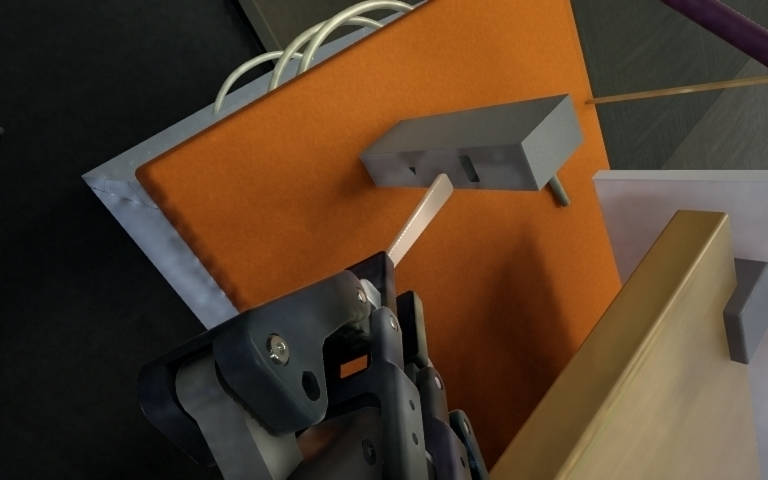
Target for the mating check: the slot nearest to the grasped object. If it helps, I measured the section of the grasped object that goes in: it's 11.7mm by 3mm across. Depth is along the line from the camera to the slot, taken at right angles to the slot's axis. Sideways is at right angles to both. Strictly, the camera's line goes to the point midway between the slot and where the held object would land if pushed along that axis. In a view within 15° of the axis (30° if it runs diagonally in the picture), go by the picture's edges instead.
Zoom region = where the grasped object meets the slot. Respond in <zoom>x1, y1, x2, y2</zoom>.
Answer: <zoom>370, 100, 500, 230</zoom>
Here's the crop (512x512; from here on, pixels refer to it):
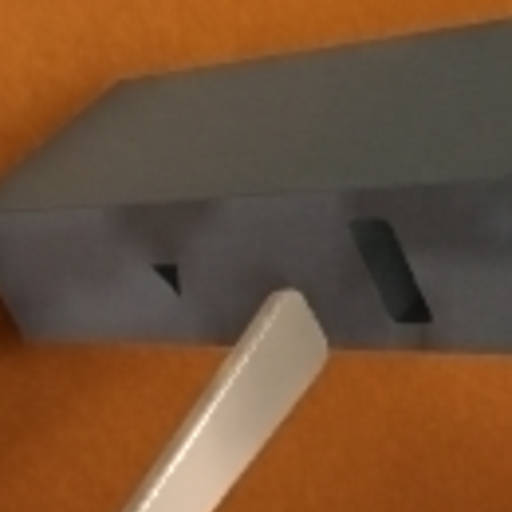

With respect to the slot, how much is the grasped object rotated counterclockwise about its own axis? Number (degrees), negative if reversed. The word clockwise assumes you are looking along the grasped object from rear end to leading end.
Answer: 1

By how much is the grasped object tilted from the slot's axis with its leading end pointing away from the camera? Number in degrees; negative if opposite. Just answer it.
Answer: 9

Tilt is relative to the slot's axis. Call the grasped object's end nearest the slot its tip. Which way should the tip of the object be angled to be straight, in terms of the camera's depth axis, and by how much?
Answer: Toward the camera, 9°

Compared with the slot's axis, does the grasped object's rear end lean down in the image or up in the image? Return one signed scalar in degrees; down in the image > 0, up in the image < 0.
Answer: 7

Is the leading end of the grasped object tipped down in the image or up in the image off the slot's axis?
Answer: up

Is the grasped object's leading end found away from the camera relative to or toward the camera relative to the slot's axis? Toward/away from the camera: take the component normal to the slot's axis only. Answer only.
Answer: away

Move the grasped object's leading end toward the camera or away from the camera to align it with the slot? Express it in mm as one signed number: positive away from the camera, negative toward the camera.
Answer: -3.1

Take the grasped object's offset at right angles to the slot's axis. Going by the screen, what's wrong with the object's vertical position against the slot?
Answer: It's high

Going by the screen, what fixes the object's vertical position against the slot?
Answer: Bring it lower

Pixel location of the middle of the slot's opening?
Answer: (390, 272)

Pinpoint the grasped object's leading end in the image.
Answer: (307, 317)

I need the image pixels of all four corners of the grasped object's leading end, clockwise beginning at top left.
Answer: (279, 284), (297, 281), (335, 349), (316, 352)

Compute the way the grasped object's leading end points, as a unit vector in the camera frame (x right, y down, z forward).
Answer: [0.51, -0.67, 0.53]

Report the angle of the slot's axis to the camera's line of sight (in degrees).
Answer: 53°

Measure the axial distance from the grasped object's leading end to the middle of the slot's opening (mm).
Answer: 11.8 mm

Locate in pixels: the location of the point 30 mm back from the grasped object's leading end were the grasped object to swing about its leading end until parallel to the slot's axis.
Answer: (156, 462)

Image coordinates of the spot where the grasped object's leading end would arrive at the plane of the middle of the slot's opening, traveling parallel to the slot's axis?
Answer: (362, 264)
